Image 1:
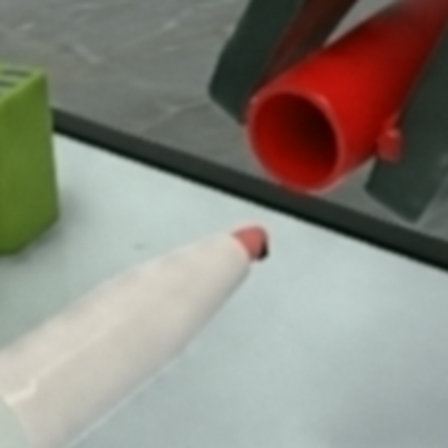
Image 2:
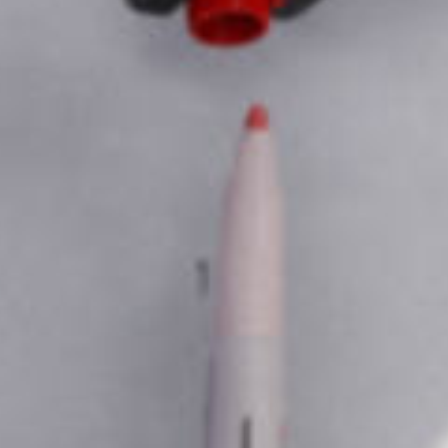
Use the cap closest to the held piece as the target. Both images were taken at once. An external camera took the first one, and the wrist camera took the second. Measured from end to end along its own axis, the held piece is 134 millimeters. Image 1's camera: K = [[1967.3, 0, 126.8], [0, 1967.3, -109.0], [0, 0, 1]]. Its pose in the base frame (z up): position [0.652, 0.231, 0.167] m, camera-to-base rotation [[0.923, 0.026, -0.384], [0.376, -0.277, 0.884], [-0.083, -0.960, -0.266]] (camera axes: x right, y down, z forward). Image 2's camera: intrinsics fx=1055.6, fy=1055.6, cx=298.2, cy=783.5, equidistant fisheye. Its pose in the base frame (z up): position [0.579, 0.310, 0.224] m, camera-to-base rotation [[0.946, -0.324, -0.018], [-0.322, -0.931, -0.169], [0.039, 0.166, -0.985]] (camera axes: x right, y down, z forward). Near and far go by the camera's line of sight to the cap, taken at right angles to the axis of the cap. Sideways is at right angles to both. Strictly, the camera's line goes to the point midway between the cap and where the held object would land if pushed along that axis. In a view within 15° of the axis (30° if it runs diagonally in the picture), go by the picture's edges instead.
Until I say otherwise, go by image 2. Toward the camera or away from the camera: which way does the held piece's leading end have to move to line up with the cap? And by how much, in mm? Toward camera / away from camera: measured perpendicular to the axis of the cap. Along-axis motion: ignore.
Toward, 4 mm
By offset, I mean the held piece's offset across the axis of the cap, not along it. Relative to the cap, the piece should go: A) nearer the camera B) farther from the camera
A
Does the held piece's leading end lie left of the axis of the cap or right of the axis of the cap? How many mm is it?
Right, 3 mm
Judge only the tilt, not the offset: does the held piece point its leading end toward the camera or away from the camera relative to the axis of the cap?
Toward
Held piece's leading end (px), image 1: [264, 233]
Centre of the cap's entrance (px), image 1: [295, 139]
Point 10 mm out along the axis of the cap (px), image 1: [232, 183]
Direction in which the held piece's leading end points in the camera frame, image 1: [0.67, -0.33, 0.67]
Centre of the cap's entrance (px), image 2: [229, 28]
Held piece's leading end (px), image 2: [258, 105]
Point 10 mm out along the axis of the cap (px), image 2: [234, 92]
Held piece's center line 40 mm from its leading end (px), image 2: [246, 399]
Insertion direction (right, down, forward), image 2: [-0.08, -0.98, -0.18]
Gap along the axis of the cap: 10 mm
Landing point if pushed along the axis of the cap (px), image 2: [252, 41]
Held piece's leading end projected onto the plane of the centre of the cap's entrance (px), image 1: [327, 185]
